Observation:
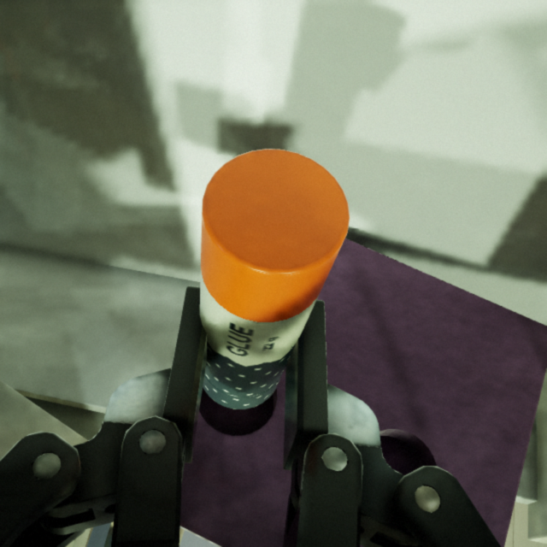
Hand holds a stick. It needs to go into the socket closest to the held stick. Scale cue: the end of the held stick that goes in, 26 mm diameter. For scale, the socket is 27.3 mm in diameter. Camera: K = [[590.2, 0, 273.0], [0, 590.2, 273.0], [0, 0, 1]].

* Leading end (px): (239, 369)
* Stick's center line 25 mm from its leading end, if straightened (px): (243, 343)
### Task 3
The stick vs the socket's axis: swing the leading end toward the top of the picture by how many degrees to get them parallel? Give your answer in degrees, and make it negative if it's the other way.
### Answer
1
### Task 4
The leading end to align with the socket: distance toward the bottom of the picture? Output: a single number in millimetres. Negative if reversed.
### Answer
3.8
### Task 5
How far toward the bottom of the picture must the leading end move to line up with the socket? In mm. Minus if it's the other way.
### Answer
3.8
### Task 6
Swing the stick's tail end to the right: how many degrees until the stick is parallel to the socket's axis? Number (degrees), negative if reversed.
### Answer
-1
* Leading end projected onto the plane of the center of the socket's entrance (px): (237, 383)
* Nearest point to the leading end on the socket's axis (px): (239, 381)
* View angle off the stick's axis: 18°
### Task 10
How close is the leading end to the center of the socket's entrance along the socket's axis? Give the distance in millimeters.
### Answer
Can't tell exactly when looking along the axis: about 14 to 35 mm. A side view would help.
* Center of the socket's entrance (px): (237, 394)
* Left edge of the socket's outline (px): (196, 393)
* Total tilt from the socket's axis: 1°
